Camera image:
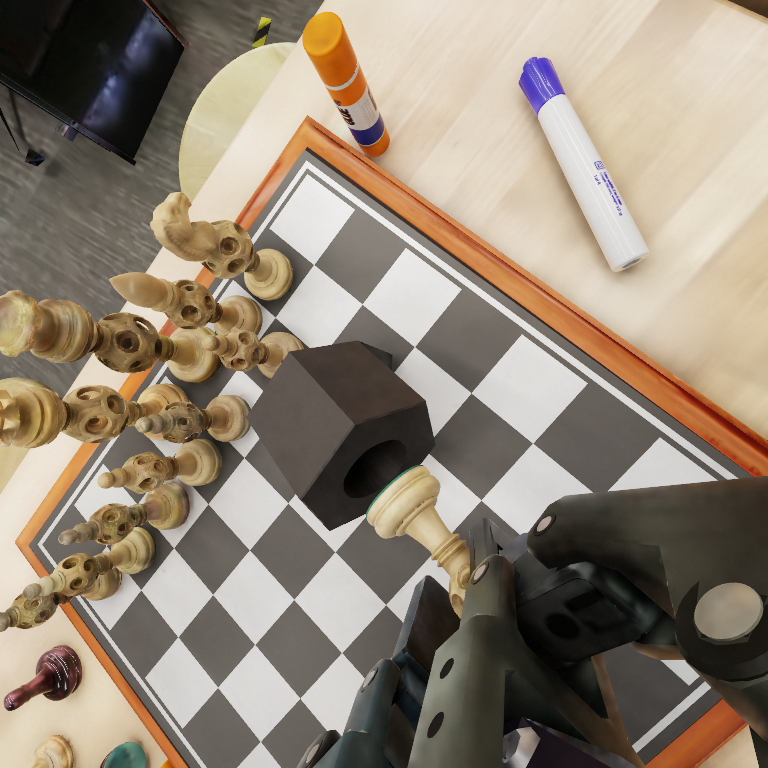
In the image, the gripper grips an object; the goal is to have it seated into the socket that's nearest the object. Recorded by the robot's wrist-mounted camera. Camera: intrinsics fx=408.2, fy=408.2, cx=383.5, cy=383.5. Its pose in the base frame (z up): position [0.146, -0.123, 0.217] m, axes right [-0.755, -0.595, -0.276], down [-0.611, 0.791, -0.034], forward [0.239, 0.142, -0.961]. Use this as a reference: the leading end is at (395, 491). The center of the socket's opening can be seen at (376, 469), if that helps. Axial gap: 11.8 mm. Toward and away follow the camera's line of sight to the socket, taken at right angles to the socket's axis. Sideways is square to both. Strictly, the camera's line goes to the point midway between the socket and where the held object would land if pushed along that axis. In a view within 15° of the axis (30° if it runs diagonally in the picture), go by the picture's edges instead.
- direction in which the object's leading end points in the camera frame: [-0.64, -0.62, 0.46]

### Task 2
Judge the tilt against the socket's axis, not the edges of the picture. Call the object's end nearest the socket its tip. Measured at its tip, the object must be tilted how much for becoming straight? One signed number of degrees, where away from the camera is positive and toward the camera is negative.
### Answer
+9°

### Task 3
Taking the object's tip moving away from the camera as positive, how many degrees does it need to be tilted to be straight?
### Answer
9°
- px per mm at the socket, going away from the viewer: 1.3

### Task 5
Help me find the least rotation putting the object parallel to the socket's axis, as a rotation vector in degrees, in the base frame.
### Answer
[1, 9, 3]
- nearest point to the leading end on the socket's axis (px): (396, 491)
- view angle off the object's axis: 75°

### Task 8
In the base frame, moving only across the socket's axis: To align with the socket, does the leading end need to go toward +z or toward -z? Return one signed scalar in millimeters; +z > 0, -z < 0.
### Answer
-0.6
